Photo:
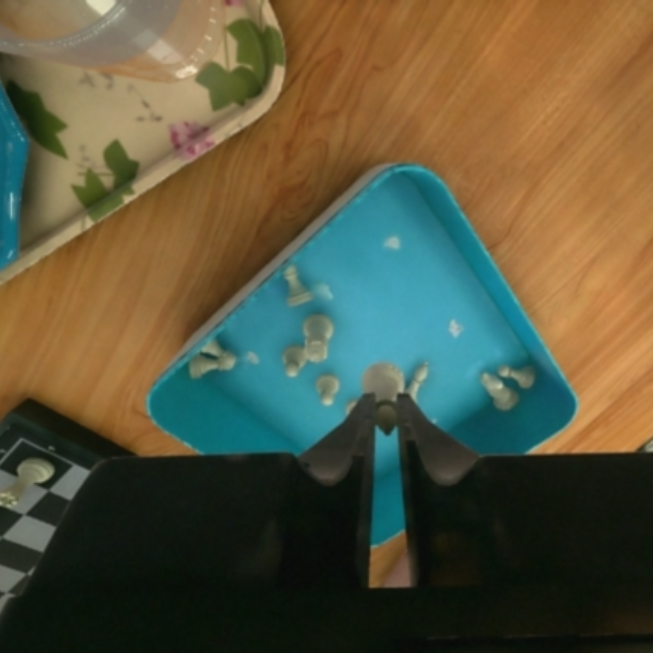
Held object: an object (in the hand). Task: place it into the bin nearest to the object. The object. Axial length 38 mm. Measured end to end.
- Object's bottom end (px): (382, 379)
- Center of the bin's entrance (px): (383, 412)
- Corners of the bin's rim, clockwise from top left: (133, 409), (417, 147), (586, 414), (365, 554)
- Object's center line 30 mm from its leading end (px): (386, 420)
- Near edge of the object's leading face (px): (378, 361)
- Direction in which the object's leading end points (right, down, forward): [-0.06, -0.50, 0.86]
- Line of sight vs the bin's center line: 37°
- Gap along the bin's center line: 17.0 mm
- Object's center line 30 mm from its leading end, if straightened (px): (391, 418)
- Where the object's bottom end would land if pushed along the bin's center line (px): (378, 362)

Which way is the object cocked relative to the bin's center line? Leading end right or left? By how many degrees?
Right, 4°

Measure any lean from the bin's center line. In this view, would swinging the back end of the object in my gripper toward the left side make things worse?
Yes

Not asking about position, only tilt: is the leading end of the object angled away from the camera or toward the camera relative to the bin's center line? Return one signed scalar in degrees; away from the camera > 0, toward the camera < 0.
-1

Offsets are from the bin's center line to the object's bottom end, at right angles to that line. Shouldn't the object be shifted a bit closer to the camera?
No

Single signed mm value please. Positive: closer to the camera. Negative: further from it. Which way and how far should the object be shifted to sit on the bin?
-31.4
